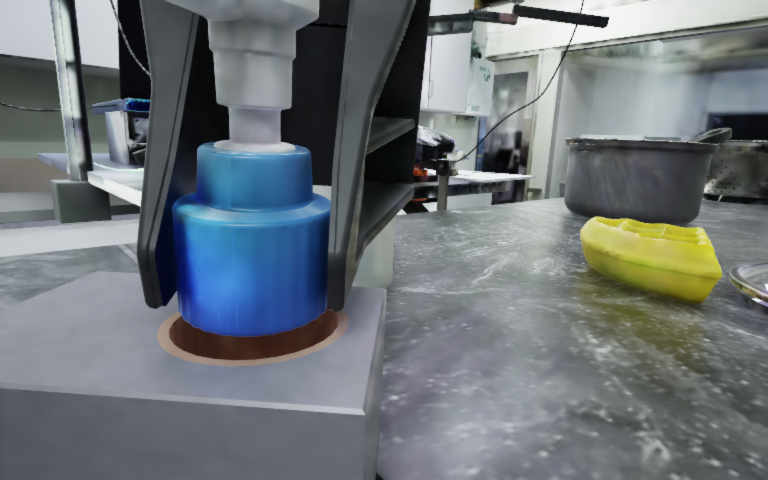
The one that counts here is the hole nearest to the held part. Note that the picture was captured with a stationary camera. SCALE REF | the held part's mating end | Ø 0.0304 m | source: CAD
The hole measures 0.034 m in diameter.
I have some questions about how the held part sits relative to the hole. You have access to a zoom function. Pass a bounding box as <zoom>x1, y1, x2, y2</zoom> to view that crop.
<zoom>0, 10, 470, 480</zoom>
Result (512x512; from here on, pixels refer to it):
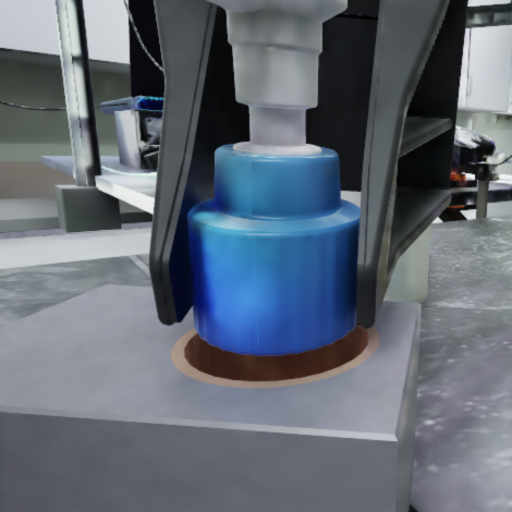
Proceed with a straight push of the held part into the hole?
No. Swing the held part's rear end 6.1 degrees away from the viewer, pivoting on its leading end. Then push it straight in.
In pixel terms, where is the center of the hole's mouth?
(281, 338)
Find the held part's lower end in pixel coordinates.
(281, 316)
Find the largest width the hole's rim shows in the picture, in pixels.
185 px
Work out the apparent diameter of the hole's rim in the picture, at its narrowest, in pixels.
71 px
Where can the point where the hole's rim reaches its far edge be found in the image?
(280, 309)
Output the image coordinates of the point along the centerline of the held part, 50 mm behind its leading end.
(273, 32)
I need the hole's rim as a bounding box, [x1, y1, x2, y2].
[184, 309, 368, 381]
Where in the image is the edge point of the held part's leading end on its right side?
(360, 311)
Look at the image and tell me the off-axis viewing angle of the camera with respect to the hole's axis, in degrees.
66.9 degrees
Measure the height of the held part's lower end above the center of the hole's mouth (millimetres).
4.7 mm
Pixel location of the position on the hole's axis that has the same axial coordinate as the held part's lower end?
(280, 315)
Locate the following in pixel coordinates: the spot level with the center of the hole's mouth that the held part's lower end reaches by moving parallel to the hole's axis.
(282, 339)
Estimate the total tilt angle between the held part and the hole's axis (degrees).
6.1 degrees
